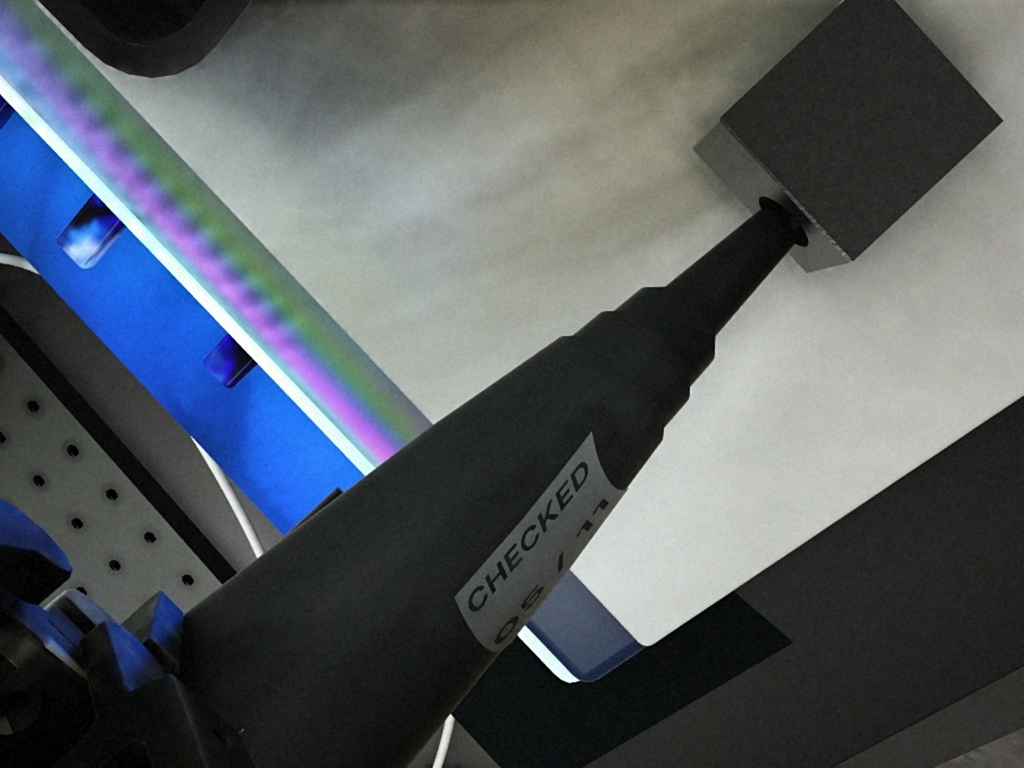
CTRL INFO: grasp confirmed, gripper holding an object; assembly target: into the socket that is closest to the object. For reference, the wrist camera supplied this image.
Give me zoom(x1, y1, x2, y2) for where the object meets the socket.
zoom(640, 150, 850, 360)
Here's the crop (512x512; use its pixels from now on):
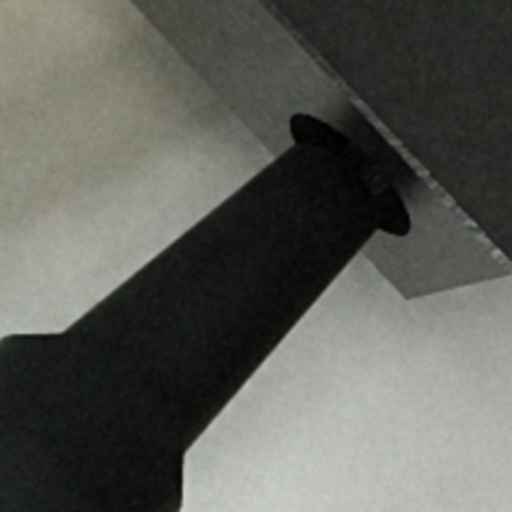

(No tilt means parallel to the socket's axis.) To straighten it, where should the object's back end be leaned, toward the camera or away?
It should be leaned away from the camera.

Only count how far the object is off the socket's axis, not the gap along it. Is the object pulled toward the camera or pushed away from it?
pushed

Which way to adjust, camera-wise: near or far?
Near.
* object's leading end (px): [331, 190]
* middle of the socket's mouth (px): [349, 175]
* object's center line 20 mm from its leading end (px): [168, 348]
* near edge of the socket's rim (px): [368, 157]
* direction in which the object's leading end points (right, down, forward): [0.72, -0.67, 0.19]
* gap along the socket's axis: 1.4 mm
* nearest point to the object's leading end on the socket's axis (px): [337, 186]
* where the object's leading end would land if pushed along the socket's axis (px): [343, 179]
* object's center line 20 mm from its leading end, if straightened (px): [154, 356]
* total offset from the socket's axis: 1.9 mm
